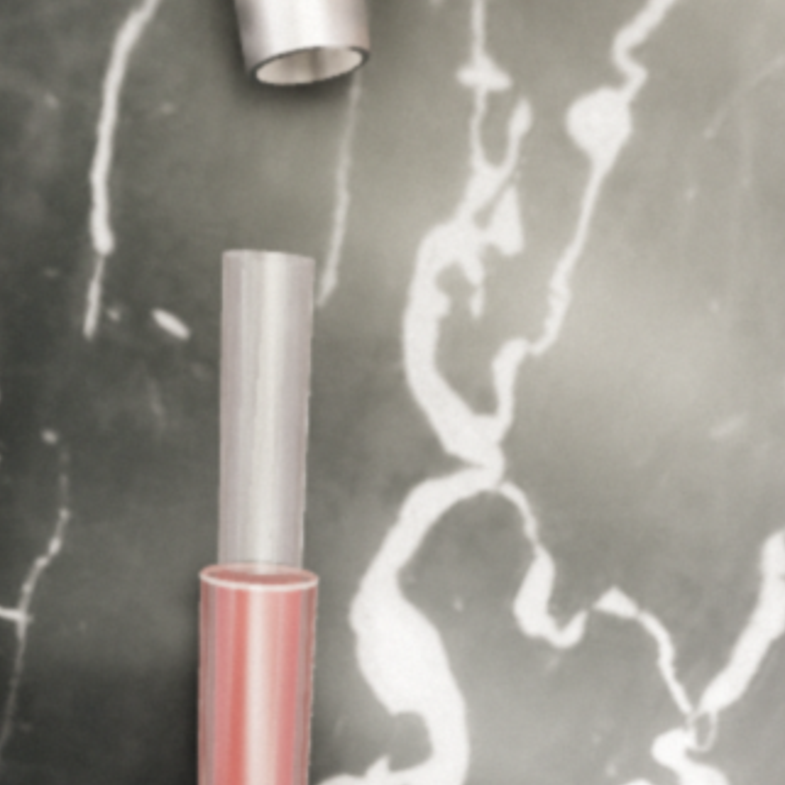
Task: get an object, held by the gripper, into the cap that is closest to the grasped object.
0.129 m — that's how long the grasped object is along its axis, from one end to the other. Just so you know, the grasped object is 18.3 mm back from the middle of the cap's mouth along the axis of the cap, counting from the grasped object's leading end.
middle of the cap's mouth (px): (309, 67)
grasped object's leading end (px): (268, 256)
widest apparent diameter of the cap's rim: 106 px
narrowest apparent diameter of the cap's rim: 30 px
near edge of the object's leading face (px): (266, 251)
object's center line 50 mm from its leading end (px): (256, 673)
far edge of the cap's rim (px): (309, 81)
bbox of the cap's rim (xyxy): [257, 49, 361, 83]
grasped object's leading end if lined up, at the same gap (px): (334, 248)
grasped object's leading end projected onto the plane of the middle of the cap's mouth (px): (238, 72)
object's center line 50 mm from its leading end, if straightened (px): (336, 669)
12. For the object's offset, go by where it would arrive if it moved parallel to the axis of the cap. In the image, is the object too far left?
Yes
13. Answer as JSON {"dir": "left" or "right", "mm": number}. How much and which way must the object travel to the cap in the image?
{"dir": "right", "mm": 7.8}
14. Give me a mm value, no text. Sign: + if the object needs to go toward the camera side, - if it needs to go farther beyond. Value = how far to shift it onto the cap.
-2.4
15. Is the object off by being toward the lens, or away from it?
Toward the lens, 2.4 mm.
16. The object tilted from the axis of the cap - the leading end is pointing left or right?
right
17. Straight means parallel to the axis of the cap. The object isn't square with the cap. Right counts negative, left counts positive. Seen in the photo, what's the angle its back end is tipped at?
12°
